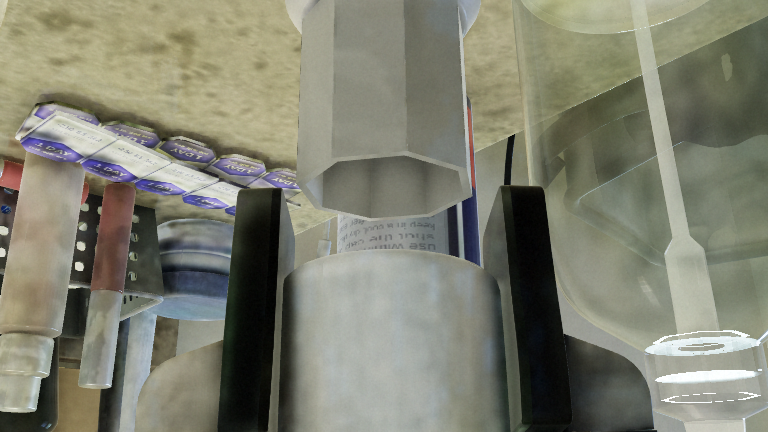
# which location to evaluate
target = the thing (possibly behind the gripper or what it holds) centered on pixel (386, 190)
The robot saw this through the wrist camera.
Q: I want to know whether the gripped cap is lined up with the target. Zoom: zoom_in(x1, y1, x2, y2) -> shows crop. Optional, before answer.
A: zoom_in(190, 42, 580, 432)
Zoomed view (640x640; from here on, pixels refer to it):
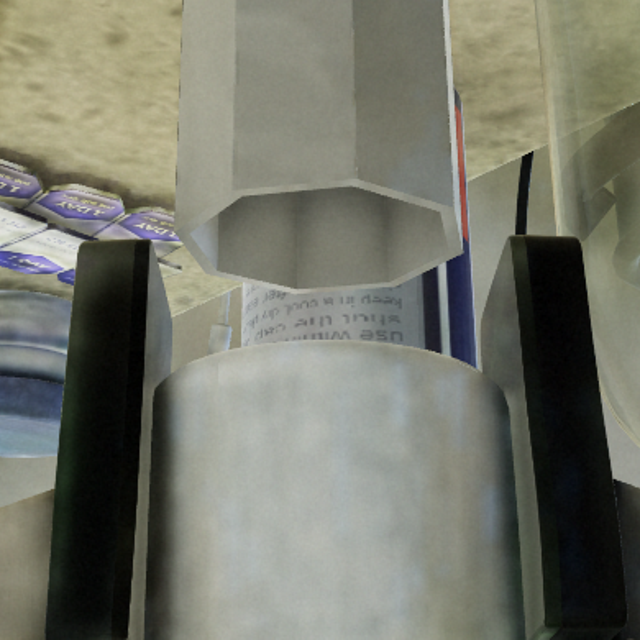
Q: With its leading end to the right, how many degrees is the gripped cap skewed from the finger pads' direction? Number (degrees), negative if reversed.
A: +1
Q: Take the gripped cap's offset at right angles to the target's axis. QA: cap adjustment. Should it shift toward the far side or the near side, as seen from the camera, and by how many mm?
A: Near side, 2.2 mm
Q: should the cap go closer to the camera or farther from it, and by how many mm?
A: closer to the camera, 2.2 mm
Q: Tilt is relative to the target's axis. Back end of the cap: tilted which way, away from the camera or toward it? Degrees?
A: Toward the camera, 4°
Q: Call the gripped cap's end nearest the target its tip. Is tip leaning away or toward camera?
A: away
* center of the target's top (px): (322, 243)
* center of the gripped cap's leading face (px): (327, 396)
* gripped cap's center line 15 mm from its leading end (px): (329, 547)
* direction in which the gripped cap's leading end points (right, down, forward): [0.00, -0.91, 0.42]
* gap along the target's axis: 15.7 mm
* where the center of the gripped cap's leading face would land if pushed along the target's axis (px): (326, 251)
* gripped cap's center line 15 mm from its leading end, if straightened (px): (329, 549)
